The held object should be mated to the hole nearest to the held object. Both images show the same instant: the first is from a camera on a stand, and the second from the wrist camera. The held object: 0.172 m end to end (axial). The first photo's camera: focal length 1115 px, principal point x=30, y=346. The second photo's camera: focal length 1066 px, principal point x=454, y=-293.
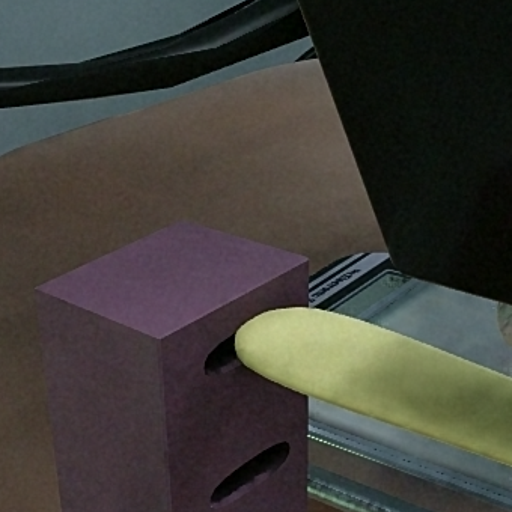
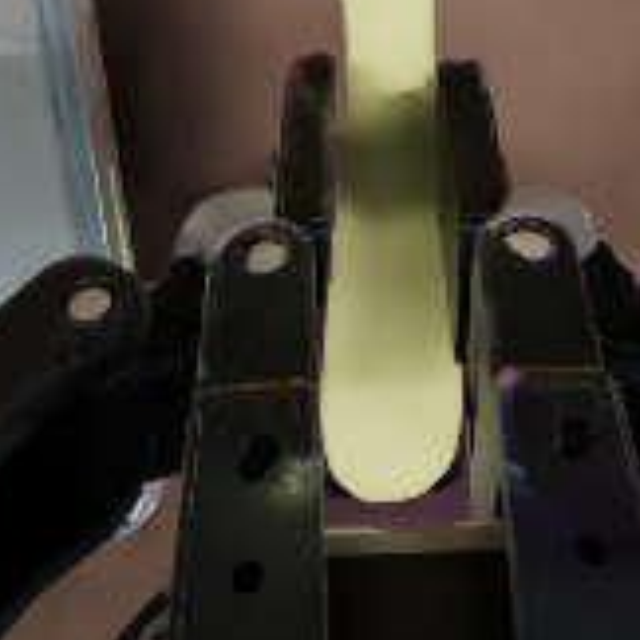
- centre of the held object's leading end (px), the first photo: x=248, y=324
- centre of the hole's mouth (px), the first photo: x=247, y=342
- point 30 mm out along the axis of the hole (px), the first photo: x=387, y=396
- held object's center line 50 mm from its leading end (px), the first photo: x=502, y=420
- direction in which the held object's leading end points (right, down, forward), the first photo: [-0.64, -0.30, 0.71]
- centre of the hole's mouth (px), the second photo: x=392, y=476
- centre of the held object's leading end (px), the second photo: x=391, y=496
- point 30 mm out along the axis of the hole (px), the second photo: x=392, y=329
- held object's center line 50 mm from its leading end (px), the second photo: x=393, y=239
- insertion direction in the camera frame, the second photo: [-0.02, 0.98, 0.22]
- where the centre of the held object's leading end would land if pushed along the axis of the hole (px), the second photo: x=391, y=497
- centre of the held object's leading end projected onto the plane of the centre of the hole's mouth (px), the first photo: x=248, y=324
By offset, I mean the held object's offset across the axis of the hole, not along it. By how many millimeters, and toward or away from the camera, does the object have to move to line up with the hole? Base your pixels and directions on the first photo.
2 mm away from the camera.
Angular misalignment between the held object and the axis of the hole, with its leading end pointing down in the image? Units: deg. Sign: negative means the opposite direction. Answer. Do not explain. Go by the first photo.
0
